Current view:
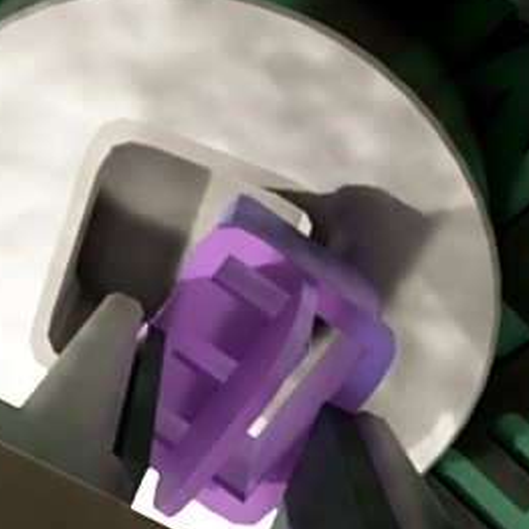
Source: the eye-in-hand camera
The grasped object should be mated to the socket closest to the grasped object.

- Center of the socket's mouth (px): (171, 284)
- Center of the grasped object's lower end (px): (248, 322)
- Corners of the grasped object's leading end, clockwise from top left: (239, 187), (387, 291), (258, 452), (117, 351)
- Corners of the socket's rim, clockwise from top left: (112, 129), (322, 213), (229, 432), (33, 350)
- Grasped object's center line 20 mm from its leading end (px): (226, 430)
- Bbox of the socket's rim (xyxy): [33, 129, 322, 432]
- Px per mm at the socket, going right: 9.2
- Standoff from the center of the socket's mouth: 3.5 mm
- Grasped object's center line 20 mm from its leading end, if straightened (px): (226, 445)
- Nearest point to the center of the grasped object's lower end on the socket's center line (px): (166, 301)
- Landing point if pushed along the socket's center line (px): (252, 304)
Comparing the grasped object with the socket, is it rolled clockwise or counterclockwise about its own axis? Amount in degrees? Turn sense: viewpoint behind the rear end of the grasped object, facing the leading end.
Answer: Clockwise, 14°
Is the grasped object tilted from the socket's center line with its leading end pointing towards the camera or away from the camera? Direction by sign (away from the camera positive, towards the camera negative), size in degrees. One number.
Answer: +4
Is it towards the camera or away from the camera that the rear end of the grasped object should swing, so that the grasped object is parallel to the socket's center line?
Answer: Away
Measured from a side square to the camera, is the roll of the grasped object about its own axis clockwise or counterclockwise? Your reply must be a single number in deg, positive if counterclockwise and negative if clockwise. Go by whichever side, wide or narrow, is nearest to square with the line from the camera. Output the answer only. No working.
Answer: -23
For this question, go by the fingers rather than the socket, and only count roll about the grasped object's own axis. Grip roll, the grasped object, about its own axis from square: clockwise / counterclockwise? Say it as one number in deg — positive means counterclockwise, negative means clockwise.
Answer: -11
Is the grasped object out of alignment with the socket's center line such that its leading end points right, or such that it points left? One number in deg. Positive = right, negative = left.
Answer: +1
